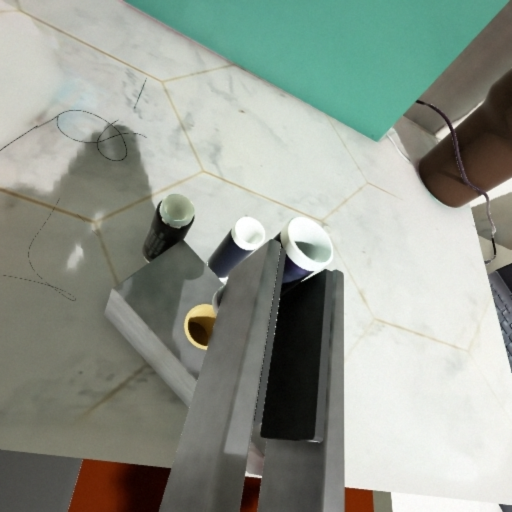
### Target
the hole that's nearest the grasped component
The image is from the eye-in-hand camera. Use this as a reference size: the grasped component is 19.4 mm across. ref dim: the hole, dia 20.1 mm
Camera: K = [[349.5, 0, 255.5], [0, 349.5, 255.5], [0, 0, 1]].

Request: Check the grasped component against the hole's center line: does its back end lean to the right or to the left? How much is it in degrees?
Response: Right, 5.5 degrees

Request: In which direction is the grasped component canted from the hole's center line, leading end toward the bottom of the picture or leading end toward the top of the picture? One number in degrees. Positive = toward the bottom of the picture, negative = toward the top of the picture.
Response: +6.7

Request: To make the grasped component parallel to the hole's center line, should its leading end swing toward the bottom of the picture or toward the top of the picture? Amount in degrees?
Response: Up, 6.7 degrees

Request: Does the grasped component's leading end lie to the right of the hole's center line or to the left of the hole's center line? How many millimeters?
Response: Right, 1 mm

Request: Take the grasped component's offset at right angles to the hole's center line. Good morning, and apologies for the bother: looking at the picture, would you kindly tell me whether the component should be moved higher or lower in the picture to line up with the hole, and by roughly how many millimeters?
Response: Lower, by 1 mm
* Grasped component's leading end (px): (231, 307)
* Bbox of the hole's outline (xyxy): [187, 307, 225, 346]
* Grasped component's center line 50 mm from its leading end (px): (298, 250)
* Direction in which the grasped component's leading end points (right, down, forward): [-0.52, 0.50, 0.70]
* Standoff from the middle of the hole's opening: 30 mm
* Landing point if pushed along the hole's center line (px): (209, 324)
